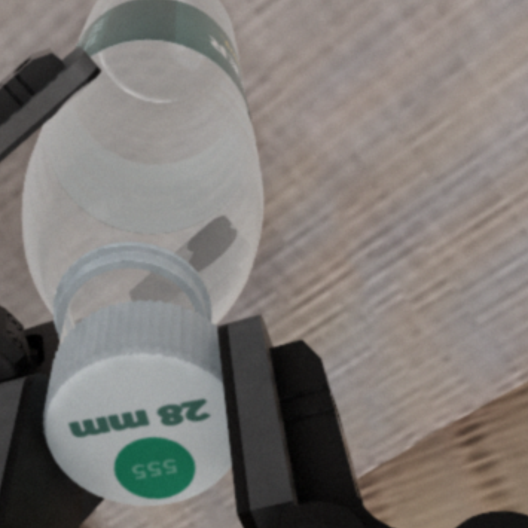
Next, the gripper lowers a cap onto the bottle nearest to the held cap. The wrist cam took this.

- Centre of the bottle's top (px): x=127, y=363
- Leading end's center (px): x=146, y=379
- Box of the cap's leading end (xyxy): [52, 299, 241, 451]
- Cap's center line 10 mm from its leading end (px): x=144, y=419
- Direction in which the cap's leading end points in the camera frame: [0.02, -0.44, 0.90]
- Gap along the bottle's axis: 15.4 mm
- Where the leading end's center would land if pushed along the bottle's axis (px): x=150, y=326
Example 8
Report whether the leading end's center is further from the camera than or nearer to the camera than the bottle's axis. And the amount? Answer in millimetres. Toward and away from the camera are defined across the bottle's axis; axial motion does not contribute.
8.6 mm nearer
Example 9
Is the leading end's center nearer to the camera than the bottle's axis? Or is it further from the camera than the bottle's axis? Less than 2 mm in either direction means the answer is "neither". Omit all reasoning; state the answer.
Nearer
